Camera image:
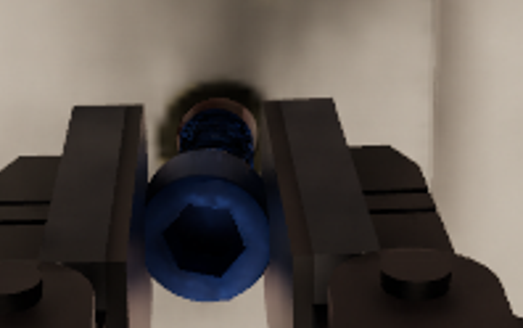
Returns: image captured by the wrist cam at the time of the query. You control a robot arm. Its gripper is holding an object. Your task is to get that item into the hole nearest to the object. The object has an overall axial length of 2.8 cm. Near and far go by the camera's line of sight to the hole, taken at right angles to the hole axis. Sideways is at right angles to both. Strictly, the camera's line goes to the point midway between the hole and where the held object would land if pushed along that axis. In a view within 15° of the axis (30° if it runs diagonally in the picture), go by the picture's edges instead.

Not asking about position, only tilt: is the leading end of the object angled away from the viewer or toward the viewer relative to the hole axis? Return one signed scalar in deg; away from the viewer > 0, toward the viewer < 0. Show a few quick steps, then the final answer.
Leading end at [216, 141]
20 mm back along its center line: [208, 208]
If it were straight, that would be at [247, 215]
The difference has a component of 20.3 px toward the viewer
At about 9.47 px/mm, that's 20.3 / 9.47 = 2.1 mm
Its tail end leans asin(2.1 / 20) = 6° that way, so its leading end points away from the viewer
=> 6

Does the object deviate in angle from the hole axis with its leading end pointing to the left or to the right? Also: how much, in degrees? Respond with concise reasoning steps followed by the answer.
Leading end at [216, 141]
20 mm back along its center line: [208, 208]
If it were straight, that would be at [247, 215]
The difference has a component of 32.5 px to the left
At about 10.39 px/mm, that's 32.5 / 10.39 = 3.1 mm
Its tail end leans asin(3.1 / 20) = 9° that way, so its leading end points to the right
=> 9 degrees right

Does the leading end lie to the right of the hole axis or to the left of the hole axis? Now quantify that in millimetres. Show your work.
Leading end at [216, 141], hole at [218, 138]
Gap along the axis ≈ 1.0 mm
Pushed straight in, it lands at [215, 138]
Its miss has a component of 2.5 px to the left
Scale that way ≈ 9.21 px/mm
Offset = 2.5 / 9.21 = 0.3 mm
=> 0.3 mm left

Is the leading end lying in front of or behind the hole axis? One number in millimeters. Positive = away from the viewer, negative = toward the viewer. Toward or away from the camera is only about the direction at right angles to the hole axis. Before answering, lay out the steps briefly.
Leading end at [216, 141], hole at [218, 138]
Gap along the axis ≈ 1.0 mm
Pushed straight in, it lands at [215, 138]
Its miss has a component of 1.7 px toward the viewer
Scale that way ≈ 8.53 px/mm
Offset = 1.7 / 8.53 = 0.2 mm
=> -0.2
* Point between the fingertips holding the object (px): [206, 225]
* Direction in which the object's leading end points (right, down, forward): [0.06, -0.27, 0.96]
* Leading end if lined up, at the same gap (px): [219, 142]
